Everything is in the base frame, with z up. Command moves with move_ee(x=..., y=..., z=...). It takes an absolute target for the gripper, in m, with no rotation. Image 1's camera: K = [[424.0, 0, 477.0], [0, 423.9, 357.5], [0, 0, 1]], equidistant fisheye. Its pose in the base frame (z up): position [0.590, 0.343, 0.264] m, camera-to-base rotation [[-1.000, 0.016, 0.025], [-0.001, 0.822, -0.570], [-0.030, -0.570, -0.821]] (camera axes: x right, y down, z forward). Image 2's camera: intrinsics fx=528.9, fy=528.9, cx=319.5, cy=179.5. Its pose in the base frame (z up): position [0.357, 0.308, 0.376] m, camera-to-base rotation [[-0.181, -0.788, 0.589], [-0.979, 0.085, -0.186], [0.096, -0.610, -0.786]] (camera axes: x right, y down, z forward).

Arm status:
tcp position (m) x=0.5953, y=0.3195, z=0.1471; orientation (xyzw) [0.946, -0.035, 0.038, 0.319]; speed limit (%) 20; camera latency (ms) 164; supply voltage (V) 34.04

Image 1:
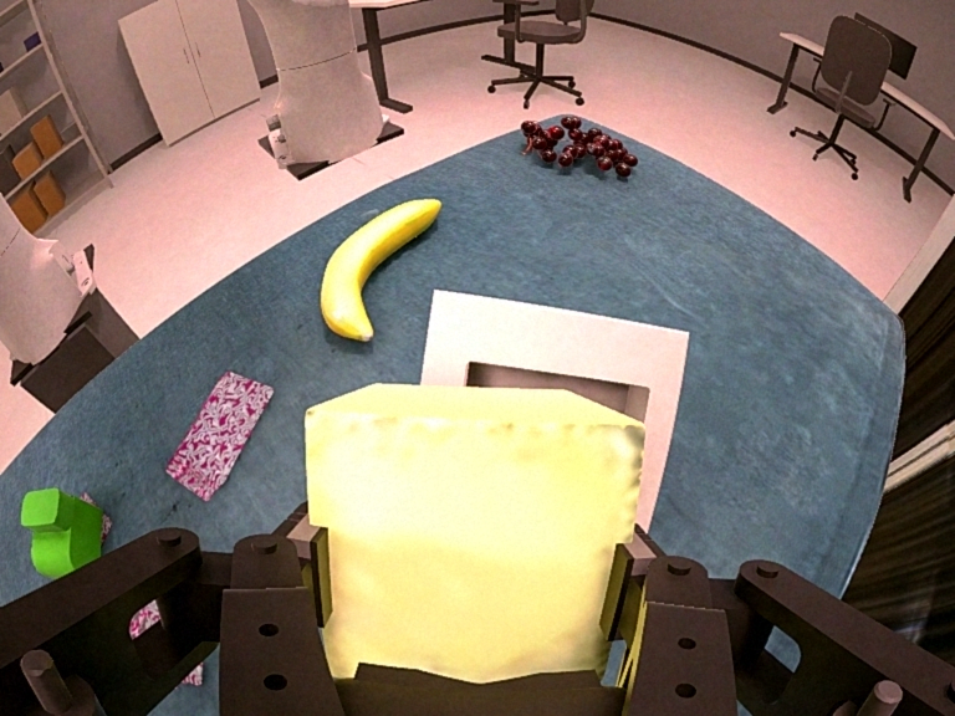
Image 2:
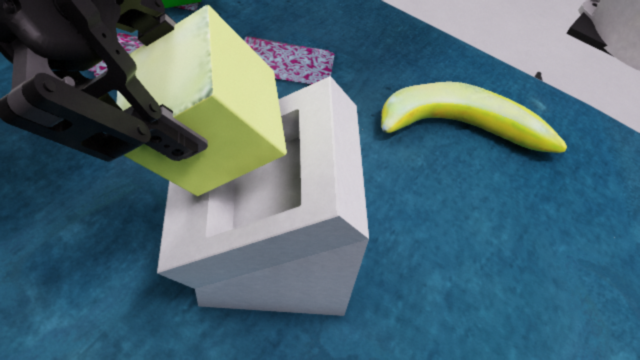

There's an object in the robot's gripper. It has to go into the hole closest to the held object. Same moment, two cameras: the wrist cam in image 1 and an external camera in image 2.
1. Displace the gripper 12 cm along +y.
move_ee(x=0.5953, y=0.4395, z=0.1471)
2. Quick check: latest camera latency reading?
164 ms
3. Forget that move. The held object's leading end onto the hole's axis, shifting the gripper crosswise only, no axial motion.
move_ee(x=0.5652, y=0.3175, z=0.1488)
